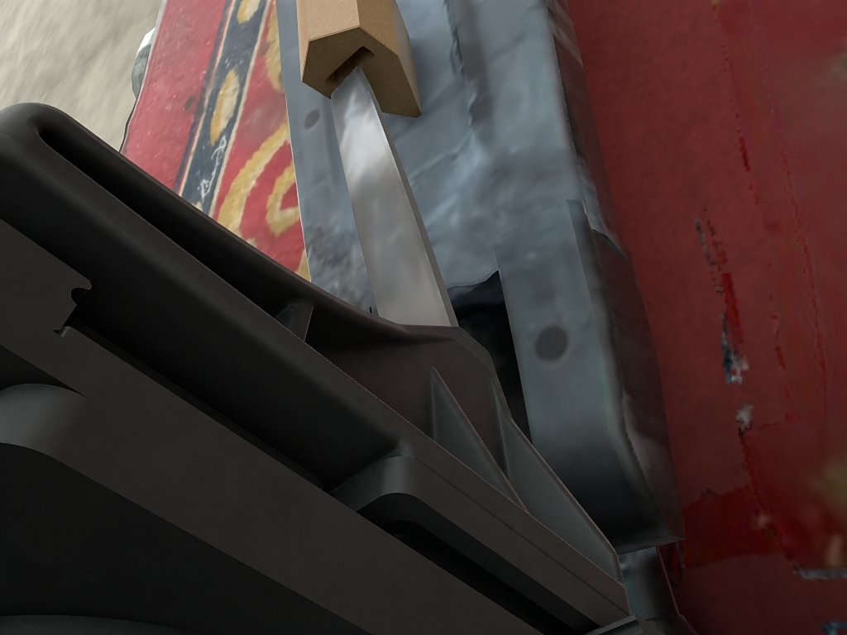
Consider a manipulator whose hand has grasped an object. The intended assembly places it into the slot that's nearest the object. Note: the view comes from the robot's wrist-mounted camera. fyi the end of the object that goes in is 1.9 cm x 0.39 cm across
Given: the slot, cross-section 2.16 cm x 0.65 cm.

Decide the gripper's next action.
Tilt the object's rear end 6 degrees left and 9 degrees farther from the camera, pivoting on its leading end. Shift the object 2 mm right and 2 mm closer to the camera. Then guide it straight in.
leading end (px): x=345, y=81
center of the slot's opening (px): x=349, y=68
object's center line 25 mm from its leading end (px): x=358, y=123
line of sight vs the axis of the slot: 42 degrees
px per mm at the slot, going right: 2.8
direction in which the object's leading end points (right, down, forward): [-0.23, -0.78, 0.58]
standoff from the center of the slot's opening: 4 mm
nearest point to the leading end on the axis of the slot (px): x=349, y=76
